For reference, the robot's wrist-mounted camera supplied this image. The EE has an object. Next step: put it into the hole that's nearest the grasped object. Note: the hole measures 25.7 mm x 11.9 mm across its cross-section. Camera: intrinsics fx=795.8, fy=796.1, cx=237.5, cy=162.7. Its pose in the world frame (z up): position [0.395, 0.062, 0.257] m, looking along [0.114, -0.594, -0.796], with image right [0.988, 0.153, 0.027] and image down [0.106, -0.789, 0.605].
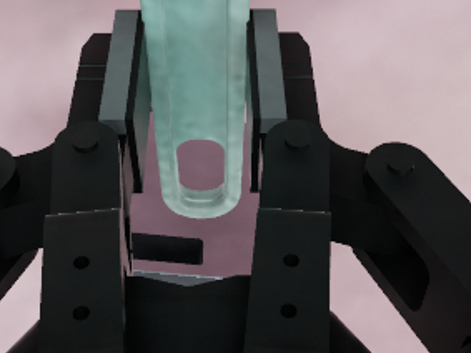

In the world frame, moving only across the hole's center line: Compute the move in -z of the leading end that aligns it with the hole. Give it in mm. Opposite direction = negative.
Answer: 11.6
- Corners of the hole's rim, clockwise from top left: [122, 231], [203, 239], [203, 265], [119, 257]
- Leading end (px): [202, 209]
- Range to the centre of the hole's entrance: 25.0 cm
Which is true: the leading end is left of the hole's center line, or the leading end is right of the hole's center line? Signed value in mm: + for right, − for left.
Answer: 9.9
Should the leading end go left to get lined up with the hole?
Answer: Yes
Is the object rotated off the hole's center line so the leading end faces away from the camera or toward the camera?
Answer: Away
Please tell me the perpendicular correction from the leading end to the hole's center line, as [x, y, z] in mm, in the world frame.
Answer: [-9.1, 0.0, -11.6]
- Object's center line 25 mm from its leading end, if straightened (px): [214, 137]
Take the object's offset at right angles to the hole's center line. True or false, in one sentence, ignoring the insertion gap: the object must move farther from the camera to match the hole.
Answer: True, it must move farther from the camera.
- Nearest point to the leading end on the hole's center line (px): [171, 180]
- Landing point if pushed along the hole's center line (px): [190, 277]
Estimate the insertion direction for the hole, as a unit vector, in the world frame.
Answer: [0.00, -1.00, 0.00]
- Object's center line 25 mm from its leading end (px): [200, 146]
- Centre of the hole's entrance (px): [162, 248]
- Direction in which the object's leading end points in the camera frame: [-0.01, 0.69, 0.72]
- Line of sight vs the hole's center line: 47°
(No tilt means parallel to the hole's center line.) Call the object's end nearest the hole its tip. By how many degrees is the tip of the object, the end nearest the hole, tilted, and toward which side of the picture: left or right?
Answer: 8° to the right
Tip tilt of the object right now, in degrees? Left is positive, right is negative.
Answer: -8°
